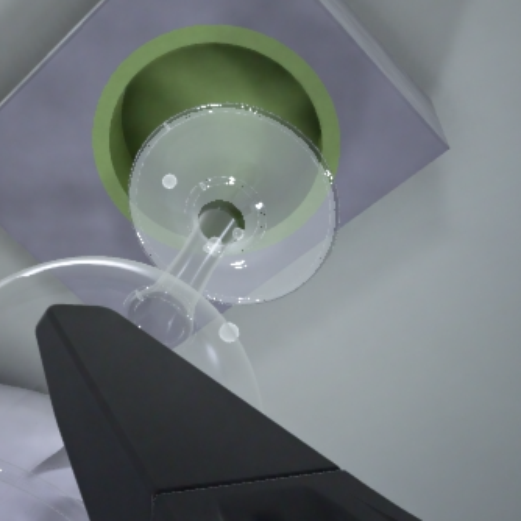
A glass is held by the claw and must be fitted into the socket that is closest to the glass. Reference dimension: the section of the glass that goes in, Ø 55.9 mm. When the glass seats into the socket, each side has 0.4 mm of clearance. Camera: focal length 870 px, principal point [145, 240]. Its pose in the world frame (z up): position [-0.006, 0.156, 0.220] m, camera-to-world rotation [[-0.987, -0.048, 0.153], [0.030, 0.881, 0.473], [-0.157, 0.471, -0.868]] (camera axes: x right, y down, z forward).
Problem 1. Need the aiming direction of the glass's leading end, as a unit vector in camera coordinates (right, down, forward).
[0.31, -0.38, 0.87]
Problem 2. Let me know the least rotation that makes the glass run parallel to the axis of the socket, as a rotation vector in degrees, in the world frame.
[-5, -9, 0]
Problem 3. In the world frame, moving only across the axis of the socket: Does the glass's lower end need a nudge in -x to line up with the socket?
no
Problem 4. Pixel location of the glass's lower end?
[230, 206]
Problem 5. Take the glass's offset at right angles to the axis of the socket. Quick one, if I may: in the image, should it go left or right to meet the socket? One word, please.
left
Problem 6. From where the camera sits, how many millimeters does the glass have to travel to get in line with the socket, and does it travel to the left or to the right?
7.4 mm, to the left
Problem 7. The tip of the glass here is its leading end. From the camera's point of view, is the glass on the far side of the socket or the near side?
The far side
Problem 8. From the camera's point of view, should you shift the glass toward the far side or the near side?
The near side
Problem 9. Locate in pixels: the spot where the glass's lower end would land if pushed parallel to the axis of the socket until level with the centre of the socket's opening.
[233, 188]
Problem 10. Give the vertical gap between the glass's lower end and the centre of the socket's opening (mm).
11.4 mm
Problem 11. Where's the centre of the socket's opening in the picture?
[213, 147]
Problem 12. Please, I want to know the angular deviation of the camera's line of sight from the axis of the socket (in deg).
23°
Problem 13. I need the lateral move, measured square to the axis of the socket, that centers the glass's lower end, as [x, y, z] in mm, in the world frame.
[5.6, -11.7, 0.0]
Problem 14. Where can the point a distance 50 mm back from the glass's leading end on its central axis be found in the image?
[178, 290]
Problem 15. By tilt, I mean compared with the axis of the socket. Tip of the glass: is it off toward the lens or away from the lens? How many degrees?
Away from the lens, 3°
